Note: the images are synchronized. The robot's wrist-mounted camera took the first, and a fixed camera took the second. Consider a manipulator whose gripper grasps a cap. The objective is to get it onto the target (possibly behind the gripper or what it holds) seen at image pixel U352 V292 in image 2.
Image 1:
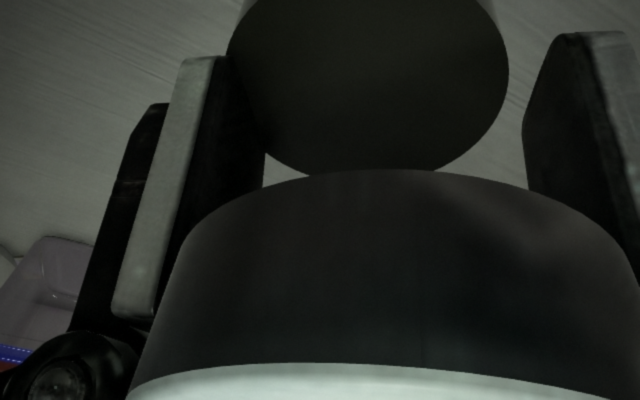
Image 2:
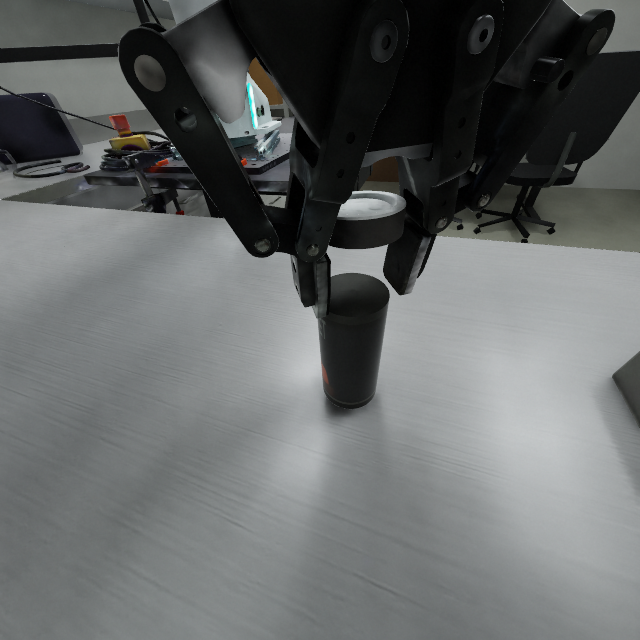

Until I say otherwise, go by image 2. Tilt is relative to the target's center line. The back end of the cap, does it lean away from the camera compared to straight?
Yes
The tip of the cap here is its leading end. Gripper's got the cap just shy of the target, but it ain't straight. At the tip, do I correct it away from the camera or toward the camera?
Away
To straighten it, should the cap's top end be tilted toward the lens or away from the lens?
Toward the lens, 3 degrees.
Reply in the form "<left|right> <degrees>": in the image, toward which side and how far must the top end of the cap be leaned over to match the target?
right 2
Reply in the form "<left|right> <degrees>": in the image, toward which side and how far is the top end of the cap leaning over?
left 2
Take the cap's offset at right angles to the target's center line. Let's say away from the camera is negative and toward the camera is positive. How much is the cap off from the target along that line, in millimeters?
-4.2 mm
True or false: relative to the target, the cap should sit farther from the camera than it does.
False
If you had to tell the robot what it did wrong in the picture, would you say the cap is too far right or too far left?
I'd say it's too far right.
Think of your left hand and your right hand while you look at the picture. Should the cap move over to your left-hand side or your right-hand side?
It should move over to the left-hand side.
